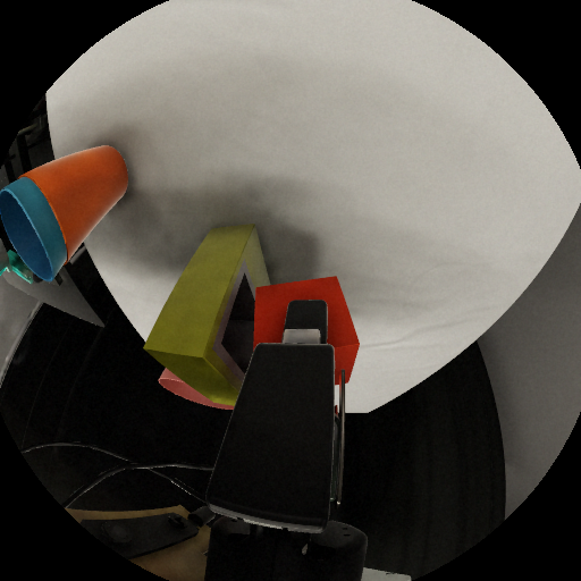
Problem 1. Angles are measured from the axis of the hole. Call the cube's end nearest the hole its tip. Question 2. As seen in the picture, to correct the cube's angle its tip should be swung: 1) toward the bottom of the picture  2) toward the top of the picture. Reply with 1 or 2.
2
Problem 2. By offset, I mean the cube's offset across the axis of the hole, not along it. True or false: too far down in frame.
True
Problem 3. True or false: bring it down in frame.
False
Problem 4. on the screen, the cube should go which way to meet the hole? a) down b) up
b
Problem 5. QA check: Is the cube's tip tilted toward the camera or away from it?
The tip is tilted 6° toward the camera.
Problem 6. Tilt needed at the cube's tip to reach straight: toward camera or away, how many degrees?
Away, 6°
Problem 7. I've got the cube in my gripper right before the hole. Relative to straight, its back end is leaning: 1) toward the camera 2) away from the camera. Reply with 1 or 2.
2
